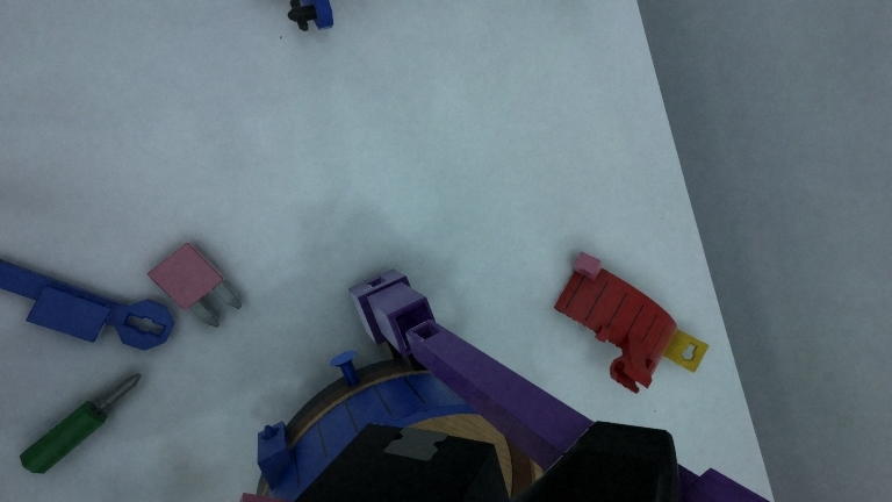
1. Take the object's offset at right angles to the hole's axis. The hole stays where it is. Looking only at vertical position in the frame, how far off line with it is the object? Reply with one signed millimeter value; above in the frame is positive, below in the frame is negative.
-2 mm
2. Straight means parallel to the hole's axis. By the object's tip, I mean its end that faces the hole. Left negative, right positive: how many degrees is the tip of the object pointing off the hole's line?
-5°
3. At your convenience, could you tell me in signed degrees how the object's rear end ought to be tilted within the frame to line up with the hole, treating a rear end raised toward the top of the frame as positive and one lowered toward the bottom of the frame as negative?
+2°
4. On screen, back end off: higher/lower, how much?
Lower, 2°
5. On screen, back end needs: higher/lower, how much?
Higher, 2°
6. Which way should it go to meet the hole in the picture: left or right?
Right
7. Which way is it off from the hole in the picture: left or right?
Left
